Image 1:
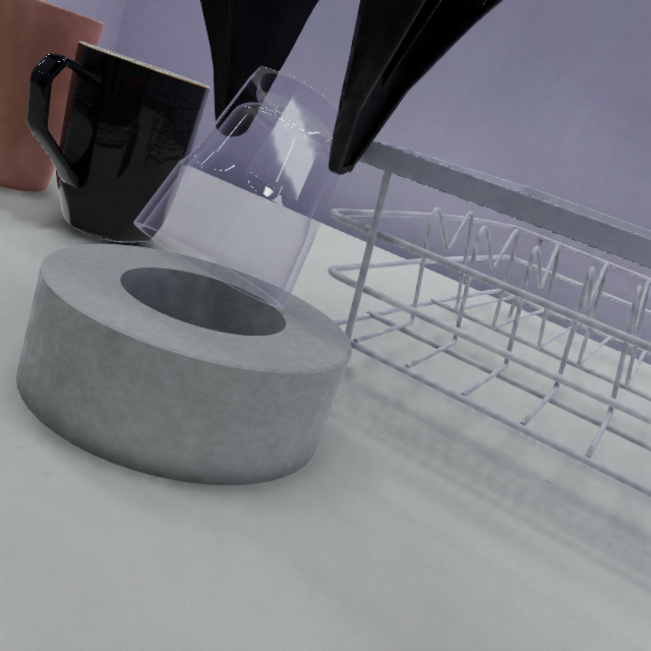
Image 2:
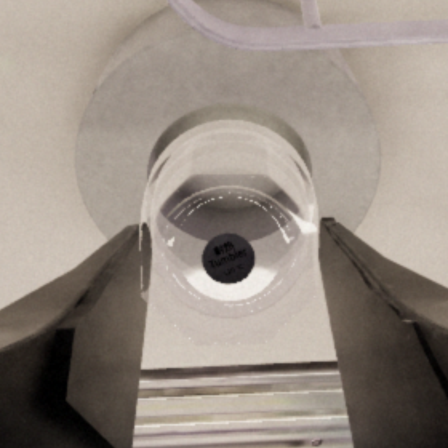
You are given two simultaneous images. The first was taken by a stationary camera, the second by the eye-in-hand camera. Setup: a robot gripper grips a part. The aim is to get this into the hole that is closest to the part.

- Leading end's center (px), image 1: [210, 267]
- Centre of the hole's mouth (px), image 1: [205, 299]
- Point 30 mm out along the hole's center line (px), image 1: [227, 225]
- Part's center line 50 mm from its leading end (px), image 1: [275, 154]
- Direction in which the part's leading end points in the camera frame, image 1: [-0.48, 0.87, -0.09]
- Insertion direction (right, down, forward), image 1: [-0.32, 0.91, 0.28]
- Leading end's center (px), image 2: [230, 205]
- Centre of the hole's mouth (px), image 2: [230, 179]
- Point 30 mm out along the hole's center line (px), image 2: [231, 225]
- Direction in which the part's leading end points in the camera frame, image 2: [-0.04, -0.20, 0.98]
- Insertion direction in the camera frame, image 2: [-0.05, -0.58, 0.82]
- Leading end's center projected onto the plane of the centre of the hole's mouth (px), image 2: [230, 186]
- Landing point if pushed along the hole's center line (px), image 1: [200, 299]

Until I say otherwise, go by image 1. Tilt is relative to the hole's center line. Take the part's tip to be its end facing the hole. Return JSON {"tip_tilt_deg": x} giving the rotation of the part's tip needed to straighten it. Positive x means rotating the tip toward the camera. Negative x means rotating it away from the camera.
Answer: {"tip_tilt_deg": -20}

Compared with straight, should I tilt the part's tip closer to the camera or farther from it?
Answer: Farther from the camera.

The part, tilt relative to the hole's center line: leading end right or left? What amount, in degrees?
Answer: Left, 13 deg

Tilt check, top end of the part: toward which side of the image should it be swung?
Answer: Left
